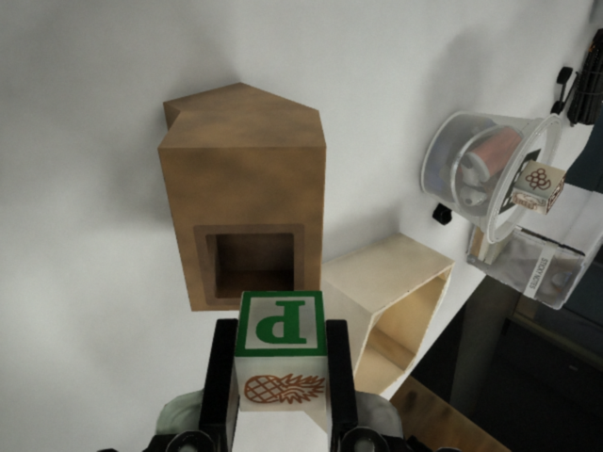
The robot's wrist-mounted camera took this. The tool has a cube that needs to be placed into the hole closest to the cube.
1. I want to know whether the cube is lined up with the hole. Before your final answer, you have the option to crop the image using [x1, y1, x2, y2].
[180, 190, 410, 420]
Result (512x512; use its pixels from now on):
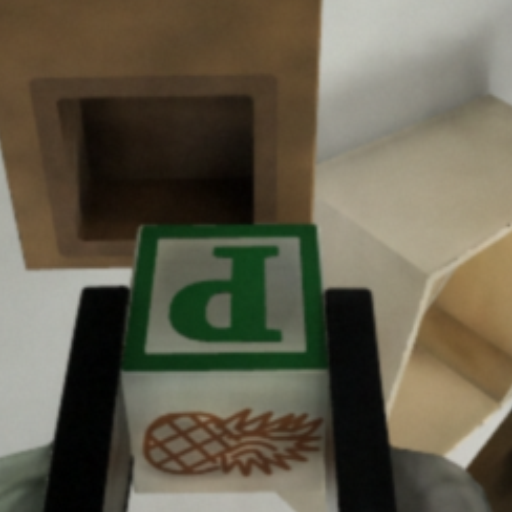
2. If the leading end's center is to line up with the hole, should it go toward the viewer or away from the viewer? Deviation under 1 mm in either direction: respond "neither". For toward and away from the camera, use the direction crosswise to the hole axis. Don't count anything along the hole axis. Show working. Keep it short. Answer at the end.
Leading end at [231, 284], hole at [161, 172]
Gap along the axis ≈ 16.8 mm
Pushed straight in, it lands at [231, 216]
Its miss has a component of 42.2 px away from the viewer
Scale that way ≈ 4.12 px/mm
Offset = 42.2 / 4.12 = 10.2 mm
=> Toward
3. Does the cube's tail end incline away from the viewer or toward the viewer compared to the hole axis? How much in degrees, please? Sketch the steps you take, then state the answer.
If it were straight, the cube would be seen about 47° from end-on
It's seen about 47° from end-on
Its tail end leans 47 - 47 = 0°
=> 0°
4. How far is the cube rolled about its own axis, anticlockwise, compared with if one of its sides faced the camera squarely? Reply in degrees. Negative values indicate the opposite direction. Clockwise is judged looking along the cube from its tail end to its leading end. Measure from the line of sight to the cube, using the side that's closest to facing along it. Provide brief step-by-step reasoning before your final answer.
Across its leading end, its midline runs from [144, 285] to [317, 283]
Square to the camera, that would run from [144, 283] to [316, 285]
So it's rolled about 2° anticlockwise
=> 2
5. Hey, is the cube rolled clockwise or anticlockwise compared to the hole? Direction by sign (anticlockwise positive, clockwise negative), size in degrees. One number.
0
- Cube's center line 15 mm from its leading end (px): [229, 356]
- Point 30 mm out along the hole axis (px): [148, 299]
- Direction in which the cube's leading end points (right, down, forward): [-0.02, -0.57, 0.82]
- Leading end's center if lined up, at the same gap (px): [154, 238]
